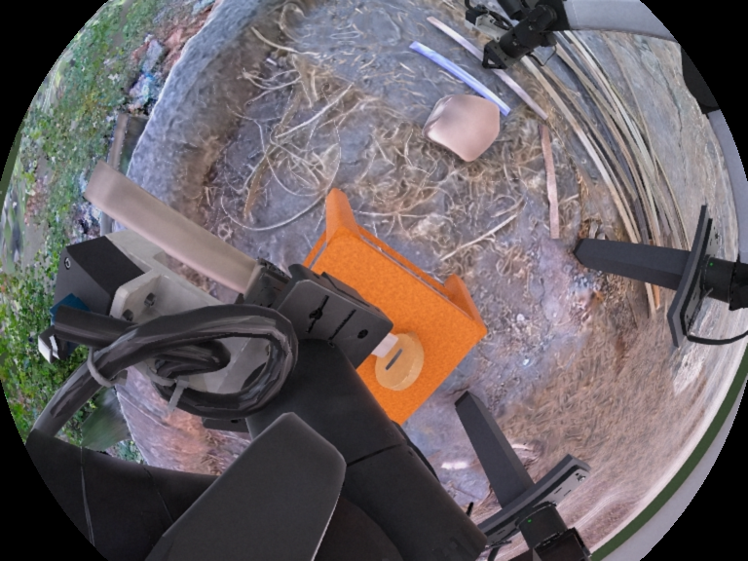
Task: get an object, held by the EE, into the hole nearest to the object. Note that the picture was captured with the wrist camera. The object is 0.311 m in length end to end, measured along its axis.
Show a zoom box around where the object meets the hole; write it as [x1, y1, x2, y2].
[360, 310, 460, 410]
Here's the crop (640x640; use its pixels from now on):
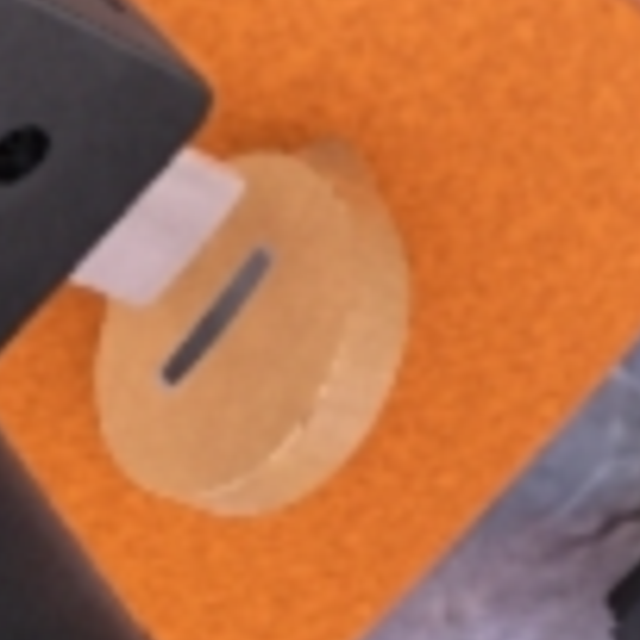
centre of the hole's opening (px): [216, 320]
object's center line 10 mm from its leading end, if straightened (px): [147, 223]
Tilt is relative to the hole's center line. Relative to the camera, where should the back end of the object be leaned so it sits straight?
Away from the camera
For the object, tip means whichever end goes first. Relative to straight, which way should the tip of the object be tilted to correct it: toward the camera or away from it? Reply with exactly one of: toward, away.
toward
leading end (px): [191, 242]
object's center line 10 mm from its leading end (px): [153, 225]
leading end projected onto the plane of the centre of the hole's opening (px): [256, 270]
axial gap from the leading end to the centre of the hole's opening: 15.5 mm
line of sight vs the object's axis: 43.3 degrees
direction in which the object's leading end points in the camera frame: [0.66, 0.45, 0.60]
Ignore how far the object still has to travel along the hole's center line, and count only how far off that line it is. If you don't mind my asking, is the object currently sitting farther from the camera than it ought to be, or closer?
closer
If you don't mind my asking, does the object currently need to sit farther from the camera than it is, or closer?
farther
